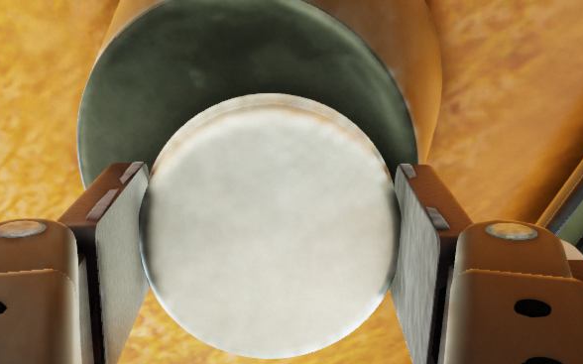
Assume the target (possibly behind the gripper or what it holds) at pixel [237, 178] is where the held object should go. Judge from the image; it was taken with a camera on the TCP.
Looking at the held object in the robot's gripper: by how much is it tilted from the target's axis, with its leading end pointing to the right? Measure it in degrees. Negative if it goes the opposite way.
-4
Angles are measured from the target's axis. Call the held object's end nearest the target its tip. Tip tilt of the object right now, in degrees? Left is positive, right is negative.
+4°
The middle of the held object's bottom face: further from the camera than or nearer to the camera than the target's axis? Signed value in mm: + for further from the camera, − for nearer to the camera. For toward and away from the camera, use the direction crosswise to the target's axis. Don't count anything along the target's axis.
-2.5
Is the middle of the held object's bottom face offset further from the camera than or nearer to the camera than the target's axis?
nearer
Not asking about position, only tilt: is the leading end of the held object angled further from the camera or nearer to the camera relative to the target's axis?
further
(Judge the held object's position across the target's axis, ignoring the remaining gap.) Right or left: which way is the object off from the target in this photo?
It's off to the right.
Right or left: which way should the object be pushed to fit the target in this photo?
It should be pushed to the left.
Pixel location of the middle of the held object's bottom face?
(269, 218)
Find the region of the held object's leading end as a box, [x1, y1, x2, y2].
[143, 92, 396, 333]
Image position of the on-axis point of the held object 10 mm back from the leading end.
(270, 238)
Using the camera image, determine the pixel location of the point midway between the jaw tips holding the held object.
(270, 223)
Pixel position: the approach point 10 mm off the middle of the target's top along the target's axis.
(226, 208)
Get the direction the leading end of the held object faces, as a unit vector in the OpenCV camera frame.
[-0.01, -0.29, 0.96]
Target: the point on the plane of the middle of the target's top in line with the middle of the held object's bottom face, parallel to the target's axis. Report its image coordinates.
(280, 181)
